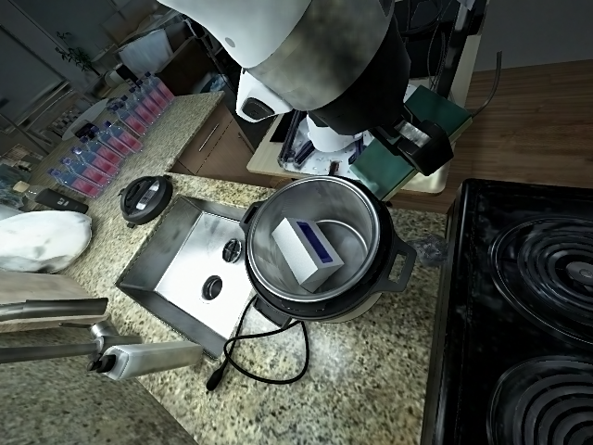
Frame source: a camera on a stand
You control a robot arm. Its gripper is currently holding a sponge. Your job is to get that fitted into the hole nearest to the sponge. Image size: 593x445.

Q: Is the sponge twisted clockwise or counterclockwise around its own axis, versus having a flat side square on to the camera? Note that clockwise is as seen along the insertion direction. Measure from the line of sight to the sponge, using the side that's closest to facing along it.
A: Clockwise
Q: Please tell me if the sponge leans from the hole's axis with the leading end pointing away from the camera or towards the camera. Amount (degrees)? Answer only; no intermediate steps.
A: 5.0° away
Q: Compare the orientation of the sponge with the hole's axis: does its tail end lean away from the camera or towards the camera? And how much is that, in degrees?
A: 5.0° towards
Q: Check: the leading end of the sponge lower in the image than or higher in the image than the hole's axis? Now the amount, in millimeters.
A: 4.7 mm higher
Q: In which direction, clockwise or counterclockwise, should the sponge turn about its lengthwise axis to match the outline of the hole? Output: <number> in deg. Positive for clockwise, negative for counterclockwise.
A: -0.6
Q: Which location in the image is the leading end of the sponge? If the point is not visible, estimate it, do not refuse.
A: [366, 184]
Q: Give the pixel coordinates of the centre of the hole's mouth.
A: [314, 241]
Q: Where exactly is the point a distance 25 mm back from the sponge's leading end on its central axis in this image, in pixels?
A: [379, 171]
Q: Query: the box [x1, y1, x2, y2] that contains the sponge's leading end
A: [348, 167, 386, 202]
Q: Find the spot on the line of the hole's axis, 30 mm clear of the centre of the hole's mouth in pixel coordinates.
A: [325, 229]
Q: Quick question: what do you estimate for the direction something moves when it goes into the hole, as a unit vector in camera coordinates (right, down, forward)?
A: [-0.60, 0.67, 0.44]
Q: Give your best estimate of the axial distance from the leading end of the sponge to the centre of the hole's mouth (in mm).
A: 126.6
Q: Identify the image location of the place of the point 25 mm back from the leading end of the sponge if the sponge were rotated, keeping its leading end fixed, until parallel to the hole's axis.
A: [380, 171]
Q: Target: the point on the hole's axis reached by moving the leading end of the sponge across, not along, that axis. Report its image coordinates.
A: [369, 187]
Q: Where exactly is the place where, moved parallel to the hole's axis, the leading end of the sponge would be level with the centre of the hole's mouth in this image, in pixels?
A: [312, 238]
